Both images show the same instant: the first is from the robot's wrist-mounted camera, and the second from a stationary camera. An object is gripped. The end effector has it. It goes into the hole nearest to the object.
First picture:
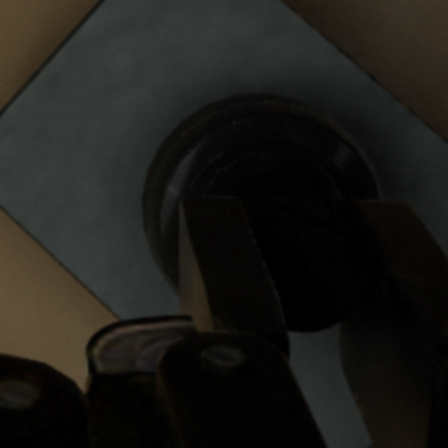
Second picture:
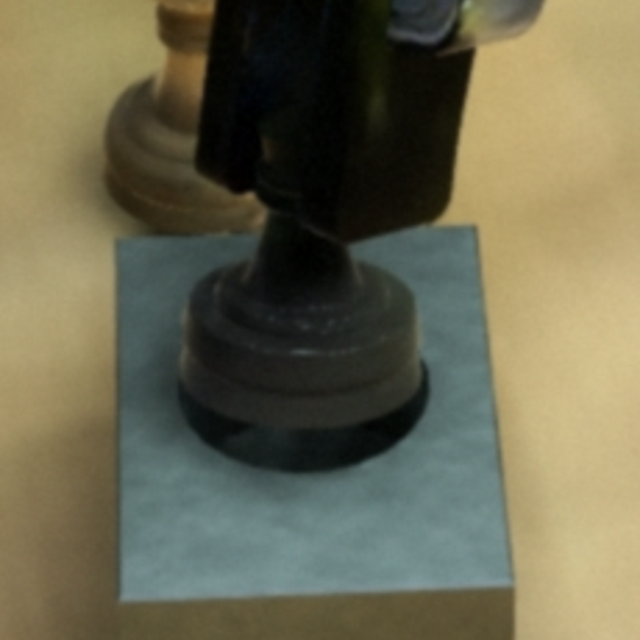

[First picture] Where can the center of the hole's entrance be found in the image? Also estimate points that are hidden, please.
(263, 215)
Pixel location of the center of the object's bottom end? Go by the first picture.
(256, 206)
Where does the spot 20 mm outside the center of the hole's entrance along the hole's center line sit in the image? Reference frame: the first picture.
(265, 221)
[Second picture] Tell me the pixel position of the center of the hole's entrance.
(303, 385)
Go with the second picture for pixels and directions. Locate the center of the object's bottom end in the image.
(300, 371)
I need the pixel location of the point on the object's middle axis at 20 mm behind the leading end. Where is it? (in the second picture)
(303, 230)
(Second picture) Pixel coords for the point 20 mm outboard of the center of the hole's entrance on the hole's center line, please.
(300, 268)
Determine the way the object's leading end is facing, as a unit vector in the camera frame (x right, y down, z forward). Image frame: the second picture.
[-0.02, 0.90, 0.43]
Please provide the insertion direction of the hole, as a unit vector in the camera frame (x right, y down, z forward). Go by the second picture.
[0.02, 0.77, 0.64]
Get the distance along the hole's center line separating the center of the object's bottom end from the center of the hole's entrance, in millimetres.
4.0
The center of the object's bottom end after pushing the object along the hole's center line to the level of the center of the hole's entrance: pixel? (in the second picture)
(301, 394)
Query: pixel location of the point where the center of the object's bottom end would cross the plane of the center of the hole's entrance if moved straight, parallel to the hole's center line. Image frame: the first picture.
(256, 205)
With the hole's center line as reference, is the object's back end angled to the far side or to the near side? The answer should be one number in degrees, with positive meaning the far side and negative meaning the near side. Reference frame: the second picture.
14
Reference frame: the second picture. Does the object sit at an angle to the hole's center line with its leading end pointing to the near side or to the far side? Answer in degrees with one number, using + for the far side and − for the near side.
-14
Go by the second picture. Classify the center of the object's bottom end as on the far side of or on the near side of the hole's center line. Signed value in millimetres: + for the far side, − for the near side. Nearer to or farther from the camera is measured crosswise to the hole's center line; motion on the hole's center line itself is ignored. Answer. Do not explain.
-1.6
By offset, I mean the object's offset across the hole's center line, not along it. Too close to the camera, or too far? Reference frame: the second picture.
Too close.
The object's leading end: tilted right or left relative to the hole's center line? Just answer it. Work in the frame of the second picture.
Left
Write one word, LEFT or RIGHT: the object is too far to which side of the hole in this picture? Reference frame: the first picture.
LEFT
